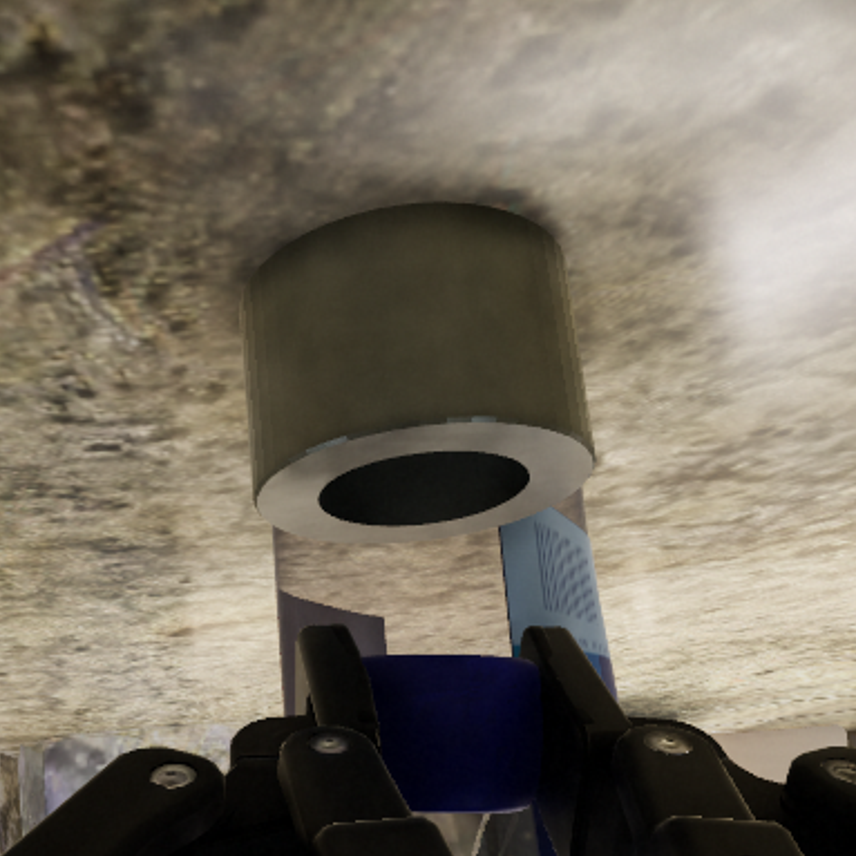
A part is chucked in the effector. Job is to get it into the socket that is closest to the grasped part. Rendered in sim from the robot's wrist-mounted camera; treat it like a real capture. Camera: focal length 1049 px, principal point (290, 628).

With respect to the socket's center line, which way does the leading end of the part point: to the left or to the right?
right
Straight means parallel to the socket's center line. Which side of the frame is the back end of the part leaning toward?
Left
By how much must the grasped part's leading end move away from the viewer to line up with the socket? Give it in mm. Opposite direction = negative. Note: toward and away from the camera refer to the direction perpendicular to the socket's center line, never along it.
-7.3
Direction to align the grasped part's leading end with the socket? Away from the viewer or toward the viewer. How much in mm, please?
7.3 mm toward
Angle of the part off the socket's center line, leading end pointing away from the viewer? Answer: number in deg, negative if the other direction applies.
-6
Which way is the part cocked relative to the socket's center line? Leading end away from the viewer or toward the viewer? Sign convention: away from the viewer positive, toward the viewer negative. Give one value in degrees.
-6
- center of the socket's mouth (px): (422, 492)
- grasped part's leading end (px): (439, 659)
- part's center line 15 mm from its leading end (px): (437, 757)
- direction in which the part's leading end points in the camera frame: [0.03, -0.99, 0.10]
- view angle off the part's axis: 86°
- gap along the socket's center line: 24.8 mm
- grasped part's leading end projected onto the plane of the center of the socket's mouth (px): (422, 507)
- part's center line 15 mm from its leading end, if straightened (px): (449, 756)
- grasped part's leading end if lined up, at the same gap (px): (439, 650)
